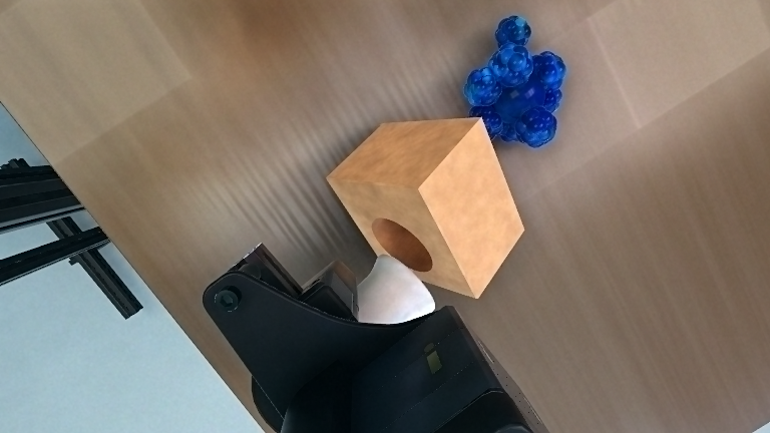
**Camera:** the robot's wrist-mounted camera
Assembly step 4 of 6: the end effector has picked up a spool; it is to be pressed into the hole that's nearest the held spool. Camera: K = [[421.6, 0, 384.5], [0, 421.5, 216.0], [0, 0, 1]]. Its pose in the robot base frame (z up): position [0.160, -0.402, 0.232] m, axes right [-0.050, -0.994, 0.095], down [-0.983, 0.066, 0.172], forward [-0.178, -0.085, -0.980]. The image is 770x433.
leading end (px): (406, 281)
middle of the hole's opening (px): (401, 245)
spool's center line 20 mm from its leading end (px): (370, 318)
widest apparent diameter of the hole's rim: 75 px
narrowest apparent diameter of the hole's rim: 30 px
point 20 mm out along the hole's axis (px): (370, 282)
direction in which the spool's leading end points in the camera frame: [0.69, -0.63, 0.35]
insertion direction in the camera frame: [0.61, -0.67, 0.43]
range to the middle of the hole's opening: 16.9 cm
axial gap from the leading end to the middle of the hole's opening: 10 mm
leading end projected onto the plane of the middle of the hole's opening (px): (421, 262)
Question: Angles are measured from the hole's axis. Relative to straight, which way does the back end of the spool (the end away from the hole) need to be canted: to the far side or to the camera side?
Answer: Camera side
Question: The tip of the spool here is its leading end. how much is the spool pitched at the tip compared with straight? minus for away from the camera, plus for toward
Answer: +4°
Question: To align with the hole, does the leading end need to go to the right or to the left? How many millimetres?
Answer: left, 11 mm
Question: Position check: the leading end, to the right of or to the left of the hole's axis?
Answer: right
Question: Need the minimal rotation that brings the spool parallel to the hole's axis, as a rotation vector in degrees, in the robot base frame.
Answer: [6, 2, 4]
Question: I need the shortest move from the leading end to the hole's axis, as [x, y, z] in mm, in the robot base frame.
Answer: [6.9, 7.6, -2.8]
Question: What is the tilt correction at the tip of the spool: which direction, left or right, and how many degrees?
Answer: Left, 6°
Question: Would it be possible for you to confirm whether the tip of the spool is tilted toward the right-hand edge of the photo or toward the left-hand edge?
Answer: It is tilted toward the right-hand edge.
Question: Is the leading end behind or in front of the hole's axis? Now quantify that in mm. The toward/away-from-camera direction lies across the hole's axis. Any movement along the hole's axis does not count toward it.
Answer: 0 mm
